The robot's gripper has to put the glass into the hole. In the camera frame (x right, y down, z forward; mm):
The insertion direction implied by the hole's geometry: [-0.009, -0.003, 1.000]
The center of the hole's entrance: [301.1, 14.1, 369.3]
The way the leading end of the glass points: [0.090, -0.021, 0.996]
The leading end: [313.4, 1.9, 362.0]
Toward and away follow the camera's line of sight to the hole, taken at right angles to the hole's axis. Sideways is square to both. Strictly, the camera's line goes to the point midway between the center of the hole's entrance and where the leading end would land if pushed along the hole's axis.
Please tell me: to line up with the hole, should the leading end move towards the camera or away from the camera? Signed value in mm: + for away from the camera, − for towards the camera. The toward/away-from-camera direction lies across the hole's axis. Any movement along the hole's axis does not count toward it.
-11.9
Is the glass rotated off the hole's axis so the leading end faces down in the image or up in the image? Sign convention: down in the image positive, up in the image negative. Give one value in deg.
-1
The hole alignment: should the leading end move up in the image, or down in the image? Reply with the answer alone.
down
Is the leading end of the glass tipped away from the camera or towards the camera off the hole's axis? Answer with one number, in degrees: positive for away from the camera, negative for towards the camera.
+6
